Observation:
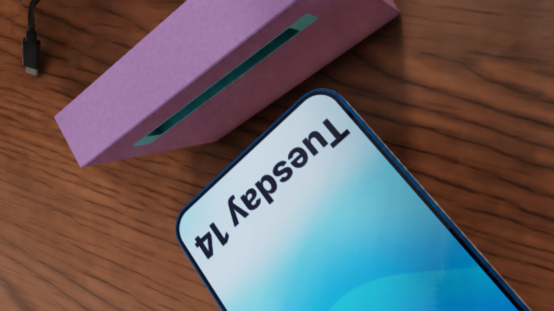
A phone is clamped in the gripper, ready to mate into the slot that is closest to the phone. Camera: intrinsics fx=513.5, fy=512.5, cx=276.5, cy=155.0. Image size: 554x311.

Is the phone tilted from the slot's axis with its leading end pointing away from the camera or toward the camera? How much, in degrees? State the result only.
Away, 15°

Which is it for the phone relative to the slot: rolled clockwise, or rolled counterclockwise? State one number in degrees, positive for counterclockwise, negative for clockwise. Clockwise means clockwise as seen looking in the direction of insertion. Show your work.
Across its leading end, its midline runs from (179, 214) to (315, 87)
Matched to the slot, that would run from (188, 213) to (309, 85)
So it's rolled about 9° clockwise
Final answer: -9

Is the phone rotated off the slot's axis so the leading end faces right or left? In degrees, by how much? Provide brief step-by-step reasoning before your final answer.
Leading end at (244, 153)
50 mm back along its center line: (333, 273)
If it were straight, that would be at (318, 282)
The difference has a component of 18.1 px right
At about 3.1 px/mm, that's 18.1 / 3.1 = 5.8 mm
Its tail end leans asin(5.8 / 50) = 7° that way, so its leading end points left
Final answer: Left, 7°

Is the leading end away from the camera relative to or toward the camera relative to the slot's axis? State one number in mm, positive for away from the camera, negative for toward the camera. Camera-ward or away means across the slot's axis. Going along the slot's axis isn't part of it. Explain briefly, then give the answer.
Leading end at (244, 153), slot at (218, 86)
Gap along the axis ≈ 34.0 mm
Pushed straight in, it lands at (197, 70)
Its miss has a component of 24.5 px toward the camera
Scale that way ≈ 0.78 px/mm
Offset = 24.5 / 0.78 = 31.4 mm
Final answer: -31.4

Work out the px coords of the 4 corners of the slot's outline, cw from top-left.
(145, 136), (289, 27), (300, 30), (161, 134)

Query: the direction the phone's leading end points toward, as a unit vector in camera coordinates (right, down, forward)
[-0.57, -0.74, 0.34]

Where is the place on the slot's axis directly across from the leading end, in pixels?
(259, 157)
